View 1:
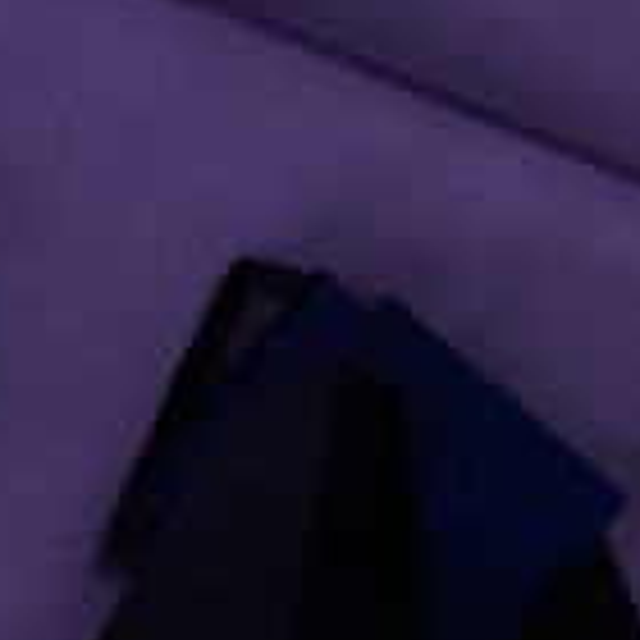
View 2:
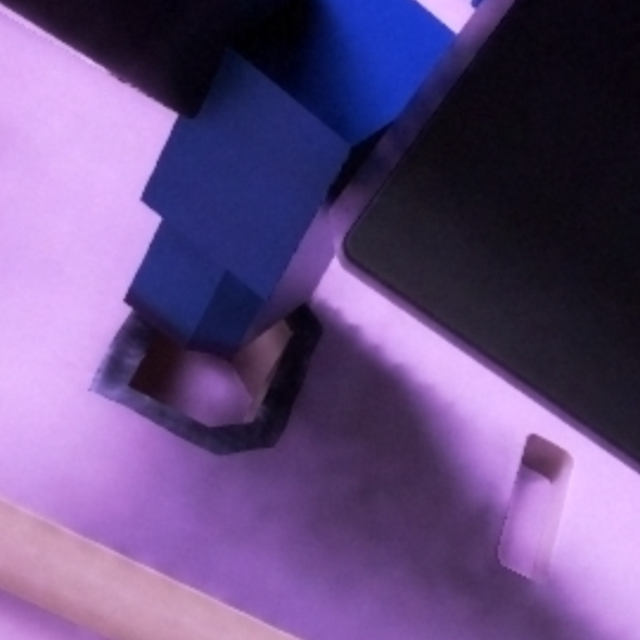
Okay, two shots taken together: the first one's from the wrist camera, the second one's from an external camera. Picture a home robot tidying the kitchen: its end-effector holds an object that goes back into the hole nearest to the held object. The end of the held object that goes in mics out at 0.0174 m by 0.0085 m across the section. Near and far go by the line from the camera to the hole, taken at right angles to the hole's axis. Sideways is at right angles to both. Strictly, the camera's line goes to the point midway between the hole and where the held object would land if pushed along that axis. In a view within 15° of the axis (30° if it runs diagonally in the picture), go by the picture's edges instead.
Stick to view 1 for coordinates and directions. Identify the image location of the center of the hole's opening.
[254, 442]

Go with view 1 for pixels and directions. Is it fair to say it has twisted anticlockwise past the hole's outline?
No

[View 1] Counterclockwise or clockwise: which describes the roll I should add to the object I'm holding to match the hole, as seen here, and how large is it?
Counterclockwise, 17°.

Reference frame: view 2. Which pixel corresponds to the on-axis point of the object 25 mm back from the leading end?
[357, 51]

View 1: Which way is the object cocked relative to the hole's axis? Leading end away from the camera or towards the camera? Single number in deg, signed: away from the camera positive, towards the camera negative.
1

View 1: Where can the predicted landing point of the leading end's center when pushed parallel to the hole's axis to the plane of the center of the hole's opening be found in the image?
[259, 393]

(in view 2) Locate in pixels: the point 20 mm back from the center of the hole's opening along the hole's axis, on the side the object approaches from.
[321, 164]

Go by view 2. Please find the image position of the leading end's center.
[230, 292]

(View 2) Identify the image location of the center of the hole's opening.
[220, 344]

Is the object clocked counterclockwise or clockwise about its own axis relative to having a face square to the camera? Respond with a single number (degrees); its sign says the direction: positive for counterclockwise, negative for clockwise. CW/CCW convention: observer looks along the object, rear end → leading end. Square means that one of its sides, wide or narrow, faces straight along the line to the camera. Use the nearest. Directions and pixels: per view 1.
7

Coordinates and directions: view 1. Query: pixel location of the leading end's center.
[274, 409]

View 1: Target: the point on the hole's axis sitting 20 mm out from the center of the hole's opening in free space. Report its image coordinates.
[379, 584]

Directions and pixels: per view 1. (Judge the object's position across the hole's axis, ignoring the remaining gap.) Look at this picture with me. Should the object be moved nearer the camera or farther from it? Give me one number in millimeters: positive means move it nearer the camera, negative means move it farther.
-2 mm

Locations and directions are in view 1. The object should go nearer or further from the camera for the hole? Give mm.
Further, 2 mm.

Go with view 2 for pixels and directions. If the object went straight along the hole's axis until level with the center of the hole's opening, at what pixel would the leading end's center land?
[218, 313]

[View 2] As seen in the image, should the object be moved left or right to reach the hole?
Right
